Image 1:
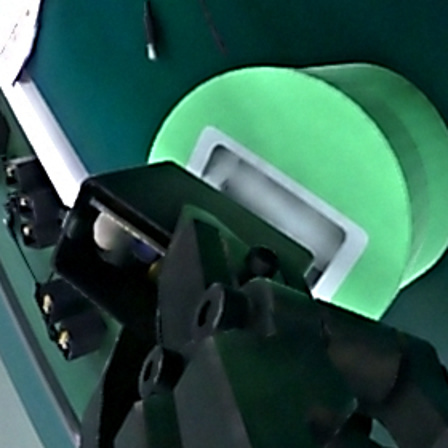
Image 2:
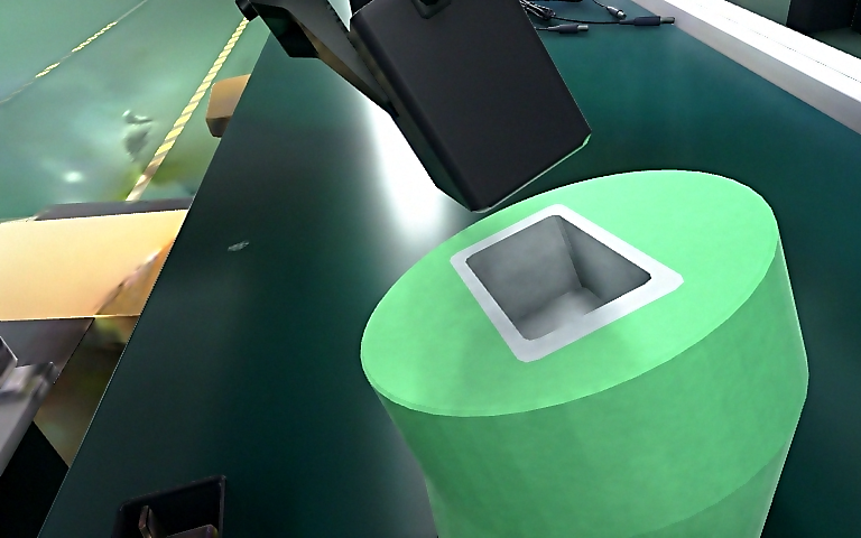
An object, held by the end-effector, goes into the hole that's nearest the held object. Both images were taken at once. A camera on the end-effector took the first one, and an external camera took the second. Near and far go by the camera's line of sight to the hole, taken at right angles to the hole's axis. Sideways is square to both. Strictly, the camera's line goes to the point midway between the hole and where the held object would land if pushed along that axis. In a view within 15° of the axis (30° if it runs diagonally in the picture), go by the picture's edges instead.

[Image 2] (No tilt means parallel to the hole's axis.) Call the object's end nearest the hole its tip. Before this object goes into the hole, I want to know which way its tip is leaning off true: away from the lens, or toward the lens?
Toward the lens
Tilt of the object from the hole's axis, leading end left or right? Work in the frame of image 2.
Right
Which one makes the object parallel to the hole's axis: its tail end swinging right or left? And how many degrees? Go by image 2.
9° right
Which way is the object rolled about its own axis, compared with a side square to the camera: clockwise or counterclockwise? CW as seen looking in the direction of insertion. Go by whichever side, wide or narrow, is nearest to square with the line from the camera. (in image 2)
Counterclockwise
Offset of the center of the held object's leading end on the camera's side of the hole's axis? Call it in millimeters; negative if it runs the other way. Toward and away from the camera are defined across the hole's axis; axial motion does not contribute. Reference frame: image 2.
0
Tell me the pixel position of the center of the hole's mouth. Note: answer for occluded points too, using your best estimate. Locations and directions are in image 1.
(261, 221)
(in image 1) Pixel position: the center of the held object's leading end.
(219, 242)
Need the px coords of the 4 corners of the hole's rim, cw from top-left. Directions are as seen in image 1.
(216, 140), (349, 233), (304, 302), (184, 210)
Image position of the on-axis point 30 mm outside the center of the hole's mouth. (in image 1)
(210, 246)
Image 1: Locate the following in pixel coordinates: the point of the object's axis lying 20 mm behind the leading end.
(189, 261)
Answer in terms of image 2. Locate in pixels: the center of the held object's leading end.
(504, 169)
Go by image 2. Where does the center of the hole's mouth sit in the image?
(544, 267)
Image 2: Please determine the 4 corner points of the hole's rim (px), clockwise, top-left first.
(463, 259), (555, 212), (657, 278), (528, 344)
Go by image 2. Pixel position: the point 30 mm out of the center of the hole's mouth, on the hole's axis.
(496, 150)
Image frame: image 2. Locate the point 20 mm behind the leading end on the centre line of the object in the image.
(455, 88)
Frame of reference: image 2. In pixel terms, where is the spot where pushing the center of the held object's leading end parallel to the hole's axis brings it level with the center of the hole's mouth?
(544, 266)
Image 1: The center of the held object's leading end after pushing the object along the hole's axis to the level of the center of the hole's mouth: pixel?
(261, 221)
